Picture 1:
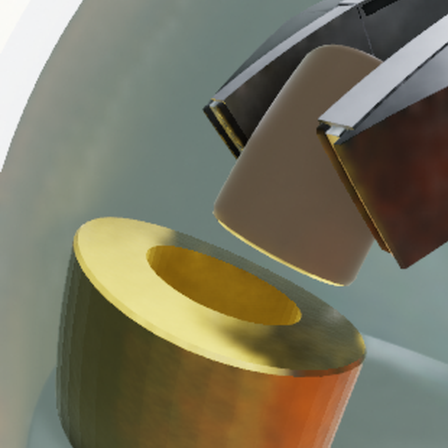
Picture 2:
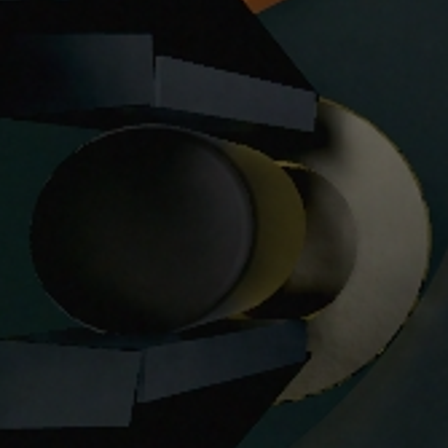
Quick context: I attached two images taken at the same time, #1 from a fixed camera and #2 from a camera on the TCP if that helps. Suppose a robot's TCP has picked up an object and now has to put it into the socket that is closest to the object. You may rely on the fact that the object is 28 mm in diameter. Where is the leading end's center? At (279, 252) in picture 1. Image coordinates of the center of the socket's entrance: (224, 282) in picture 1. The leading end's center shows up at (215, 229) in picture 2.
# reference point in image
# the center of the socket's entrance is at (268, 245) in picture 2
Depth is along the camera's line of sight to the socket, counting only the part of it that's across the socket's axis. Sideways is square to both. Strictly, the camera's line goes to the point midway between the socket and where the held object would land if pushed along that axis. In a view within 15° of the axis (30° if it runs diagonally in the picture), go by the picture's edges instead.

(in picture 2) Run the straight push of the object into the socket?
Not yet. Swing the object's back end 5 degrees right, pivoting on its leading end. Shift the object 7 mm right and 3 mm down in the image. Then guide it straight in.
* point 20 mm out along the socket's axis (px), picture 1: (269, 171)
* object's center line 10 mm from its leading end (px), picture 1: (305, 201)
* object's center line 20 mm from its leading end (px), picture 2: (176, 229)
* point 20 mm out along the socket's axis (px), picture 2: (249, 248)
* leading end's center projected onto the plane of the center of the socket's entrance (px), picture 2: (225, 228)
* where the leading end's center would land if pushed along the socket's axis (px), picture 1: (263, 295)
